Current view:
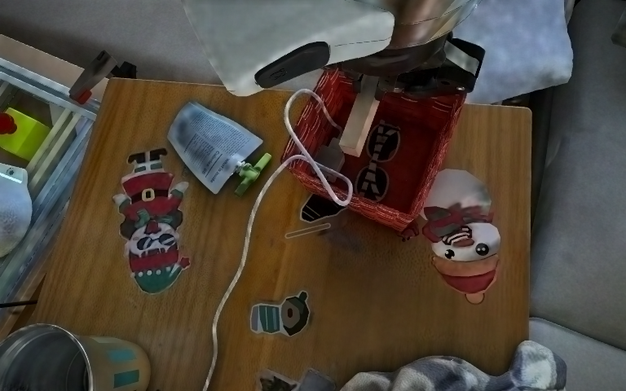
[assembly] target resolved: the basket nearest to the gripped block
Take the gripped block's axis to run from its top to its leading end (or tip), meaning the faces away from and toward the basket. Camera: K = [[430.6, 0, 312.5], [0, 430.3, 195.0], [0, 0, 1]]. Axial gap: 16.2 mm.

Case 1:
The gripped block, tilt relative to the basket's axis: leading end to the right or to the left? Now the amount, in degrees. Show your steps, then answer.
Leading end at x=366, y=115
20 mm back along its center line: x=363, y=107
If it were straight, that would be at x=365, y=104
The difference has a component of 2.6 px to the left
At about 1.21 px/mm, that's 2.6 / 1.21 = 2.1 mm
Its top leans asin(2.1 / 20) = 6° that way, so its leading end points to the right
=> 6° right
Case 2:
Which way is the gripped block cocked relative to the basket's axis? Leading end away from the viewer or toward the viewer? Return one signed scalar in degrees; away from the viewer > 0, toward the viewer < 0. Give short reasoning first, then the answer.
Leading end at x=366, y=115
20 mm back along its center line: x=363, y=107
If it were straight, that would be at x=365, y=104
The difference has a component of 2.5 px toward the viewer
At about 1.08 px/mm, that's 2.5 / 1.08 = 2.3 mm
Its top leans asin(2.3 / 20) = 7° that way, so its leading end points away from the viewer
=> 7
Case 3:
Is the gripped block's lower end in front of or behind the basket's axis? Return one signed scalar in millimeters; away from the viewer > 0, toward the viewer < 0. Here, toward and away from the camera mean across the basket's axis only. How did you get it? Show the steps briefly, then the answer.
Leading end at x=366, y=115, basket at x=372, y=130
Gap along the axis ≈ 16.2 mm
Pushed straight in, it lands at x=366, y=123
Its miss has a component of 6.9 px away from the viewer
Scale that way ≈ 1.0 px/mm
Offset = 6.9 / 1.0 = 6.9 mm
=> 6.9
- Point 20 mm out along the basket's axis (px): x=372, y=120
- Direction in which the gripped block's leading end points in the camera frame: [0.23, 0.17, 0.96]
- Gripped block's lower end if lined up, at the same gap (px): x=372, y=122
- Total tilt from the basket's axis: 9°
